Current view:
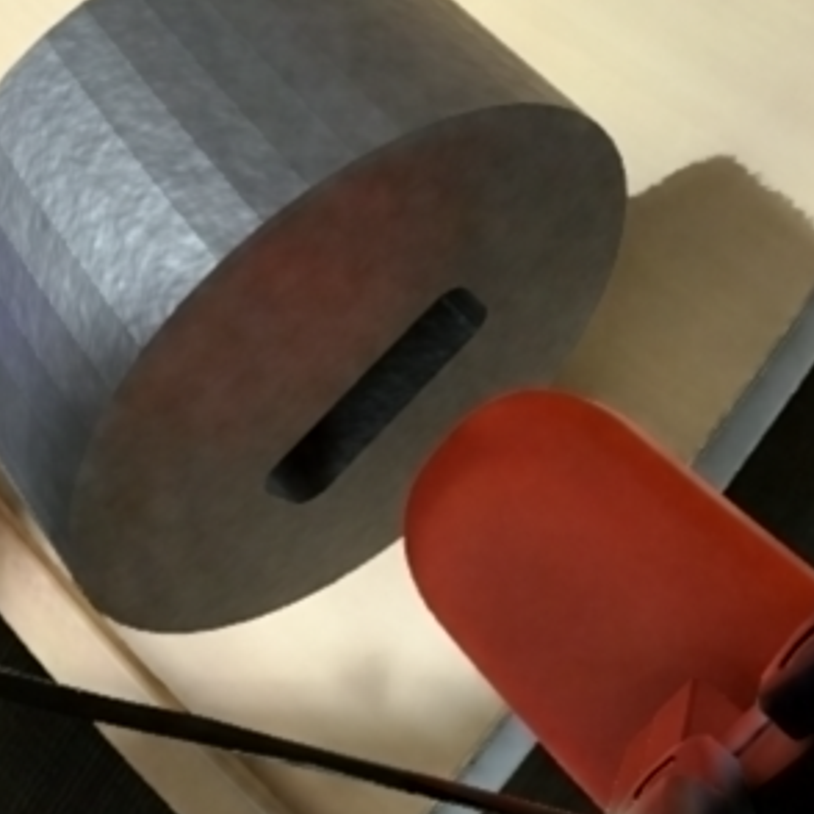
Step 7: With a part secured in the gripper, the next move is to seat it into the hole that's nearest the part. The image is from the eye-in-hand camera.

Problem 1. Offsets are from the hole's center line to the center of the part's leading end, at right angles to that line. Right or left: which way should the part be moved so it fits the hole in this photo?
left
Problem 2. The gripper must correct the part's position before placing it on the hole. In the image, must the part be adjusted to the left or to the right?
To the left
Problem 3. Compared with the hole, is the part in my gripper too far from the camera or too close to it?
It's too far from the camera.
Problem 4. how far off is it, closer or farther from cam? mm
farther, 2.0 mm
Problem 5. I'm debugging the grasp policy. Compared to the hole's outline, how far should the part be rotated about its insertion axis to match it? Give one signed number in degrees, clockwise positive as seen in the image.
8°
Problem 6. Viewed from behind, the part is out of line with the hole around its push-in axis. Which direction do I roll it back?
Clockwise
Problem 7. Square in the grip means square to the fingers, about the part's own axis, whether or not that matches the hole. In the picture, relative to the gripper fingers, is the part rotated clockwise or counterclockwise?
It's rotated counterclockwise.
